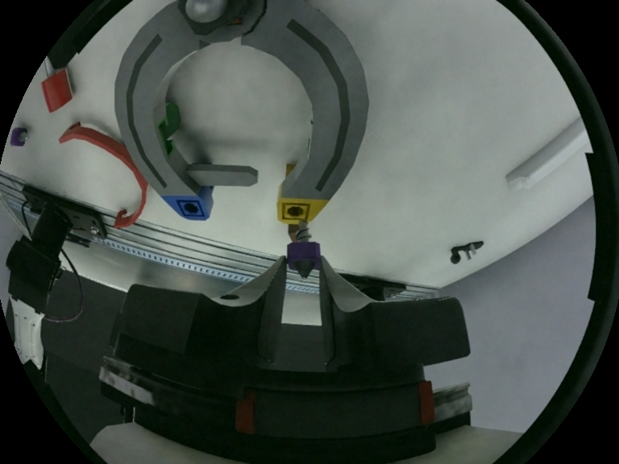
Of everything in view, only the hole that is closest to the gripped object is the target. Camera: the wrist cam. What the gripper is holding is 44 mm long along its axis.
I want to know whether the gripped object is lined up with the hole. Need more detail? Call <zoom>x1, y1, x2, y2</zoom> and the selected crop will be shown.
<zoom>260, 180, 360, 280</zoom>
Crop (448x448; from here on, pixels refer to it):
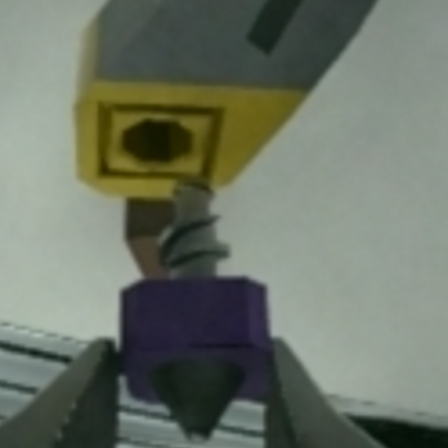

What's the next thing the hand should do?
Shift the gripped object 5.7 mm left. Then push it straight in.

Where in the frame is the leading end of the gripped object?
[192, 181]

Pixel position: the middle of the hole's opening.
[157, 145]

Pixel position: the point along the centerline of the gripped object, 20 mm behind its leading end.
[194, 291]

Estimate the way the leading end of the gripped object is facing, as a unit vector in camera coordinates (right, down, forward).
[-0.03, -0.85, 0.52]

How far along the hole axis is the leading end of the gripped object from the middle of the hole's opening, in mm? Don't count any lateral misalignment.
8.1 mm

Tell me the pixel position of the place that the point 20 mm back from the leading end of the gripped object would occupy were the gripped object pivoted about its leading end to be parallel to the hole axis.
[194, 289]

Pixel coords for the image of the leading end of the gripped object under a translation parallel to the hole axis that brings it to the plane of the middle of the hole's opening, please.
[192, 142]
